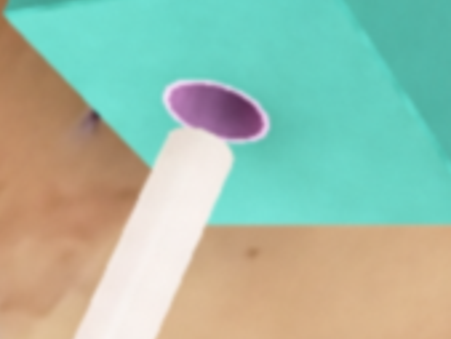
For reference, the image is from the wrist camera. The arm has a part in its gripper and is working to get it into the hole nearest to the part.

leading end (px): x=200, y=149
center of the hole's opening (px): x=215, y=112
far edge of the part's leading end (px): x=192, y=167
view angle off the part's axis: 56.9°
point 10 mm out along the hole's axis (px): x=192, y=168
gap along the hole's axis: 6.9 mm
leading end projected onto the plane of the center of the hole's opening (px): x=215, y=110
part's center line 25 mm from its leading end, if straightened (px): x=141, y=294
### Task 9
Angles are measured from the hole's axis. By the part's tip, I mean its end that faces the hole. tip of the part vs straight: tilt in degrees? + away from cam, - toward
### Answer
+6.1°
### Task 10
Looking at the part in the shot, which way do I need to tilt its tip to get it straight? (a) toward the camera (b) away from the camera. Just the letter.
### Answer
a
